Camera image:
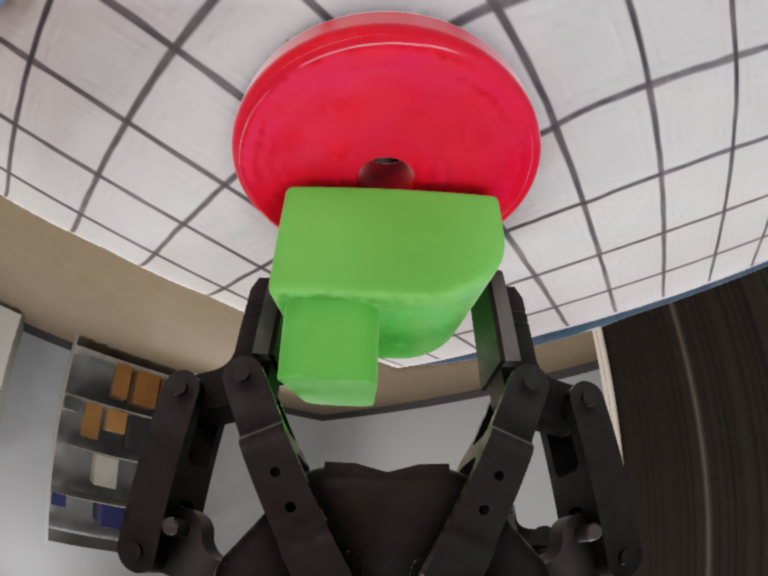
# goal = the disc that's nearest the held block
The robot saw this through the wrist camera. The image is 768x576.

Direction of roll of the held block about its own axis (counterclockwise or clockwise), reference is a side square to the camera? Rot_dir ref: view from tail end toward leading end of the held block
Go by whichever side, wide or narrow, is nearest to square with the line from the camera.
clockwise
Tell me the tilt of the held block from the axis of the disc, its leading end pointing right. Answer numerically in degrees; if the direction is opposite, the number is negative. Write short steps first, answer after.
Leading end at [388, 245]
50 mm back along its center line: [385, 382]
If it were straight, that would be at [387, 379]
The difference has a component of 2.2 px left
At about 3.22 px/mm, that's 2.2 / 3.22 = 0.7 mm
Its tail end leans asin(0.7 / 50) = 1° that way, so its leading end points right
So: 1
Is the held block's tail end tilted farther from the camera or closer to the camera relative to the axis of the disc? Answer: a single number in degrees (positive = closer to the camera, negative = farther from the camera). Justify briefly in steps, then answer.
Leading end at [388, 245]
50 mm back along its center line: [385, 382]
If it were straight, that would be at [387, 379]
The difference has a component of 3.0 px farther from the camera
At about 0.81 px/mm, that's 3.0 / 0.81 = 3.7 mm
Its tail end leans asin(3.7 / 50) = 4° that way, so its leading end points closer to the camera
So: -4
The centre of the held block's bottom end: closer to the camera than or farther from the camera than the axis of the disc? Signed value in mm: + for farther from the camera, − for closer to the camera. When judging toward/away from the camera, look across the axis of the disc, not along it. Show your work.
Leading end at [388, 245], disc at [385, 179]
Gap along the axis ≈ 3.4 mm
Pushed straight on, it lands at [388, 237]
Its miss has a component of 57.6 px farther from the camera
Scale that way ≈ 1.91 px/mm
Offset = 57.6 / 1.91 = 30.2 mm
So: 30.2
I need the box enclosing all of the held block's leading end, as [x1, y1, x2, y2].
[284, 185, 500, 285]
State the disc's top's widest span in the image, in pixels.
306
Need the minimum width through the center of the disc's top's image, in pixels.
225
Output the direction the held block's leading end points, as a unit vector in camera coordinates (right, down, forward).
[0.02, -0.91, 0.42]
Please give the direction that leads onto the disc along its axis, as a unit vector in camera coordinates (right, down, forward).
[0.01, -0.88, 0.48]
